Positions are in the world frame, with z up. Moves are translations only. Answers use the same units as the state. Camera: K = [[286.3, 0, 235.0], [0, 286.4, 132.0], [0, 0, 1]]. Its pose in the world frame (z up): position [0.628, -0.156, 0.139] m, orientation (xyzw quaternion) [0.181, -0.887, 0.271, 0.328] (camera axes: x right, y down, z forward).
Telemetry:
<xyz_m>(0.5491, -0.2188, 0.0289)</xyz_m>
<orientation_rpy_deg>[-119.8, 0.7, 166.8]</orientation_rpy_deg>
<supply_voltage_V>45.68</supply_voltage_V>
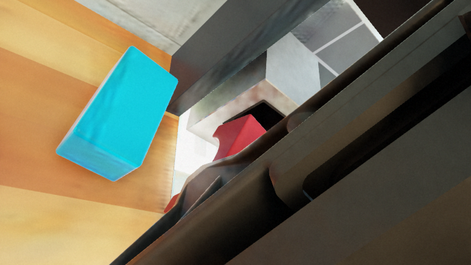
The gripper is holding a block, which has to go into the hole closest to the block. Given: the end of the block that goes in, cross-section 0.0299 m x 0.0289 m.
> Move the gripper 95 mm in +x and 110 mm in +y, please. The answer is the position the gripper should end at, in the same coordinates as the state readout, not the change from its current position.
(0.6441, -0.1088, 0.0289)
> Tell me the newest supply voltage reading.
45.68 V
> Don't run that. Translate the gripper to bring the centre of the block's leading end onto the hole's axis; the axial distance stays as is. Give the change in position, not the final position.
(-0.0062, -0.0004, 0.0032)
